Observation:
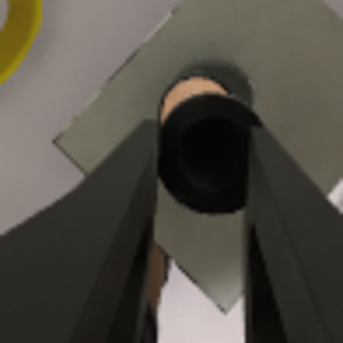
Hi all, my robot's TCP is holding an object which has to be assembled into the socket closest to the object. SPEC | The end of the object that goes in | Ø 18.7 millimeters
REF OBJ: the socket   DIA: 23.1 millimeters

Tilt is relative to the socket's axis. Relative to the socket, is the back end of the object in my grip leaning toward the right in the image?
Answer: Yes
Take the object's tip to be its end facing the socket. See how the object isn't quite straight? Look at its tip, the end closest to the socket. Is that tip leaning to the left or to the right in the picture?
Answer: Left
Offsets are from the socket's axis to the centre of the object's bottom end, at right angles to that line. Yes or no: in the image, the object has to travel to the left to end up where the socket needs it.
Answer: No
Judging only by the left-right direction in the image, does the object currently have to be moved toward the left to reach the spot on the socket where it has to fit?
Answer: No
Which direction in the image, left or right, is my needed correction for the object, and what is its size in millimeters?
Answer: Right, 4 mm
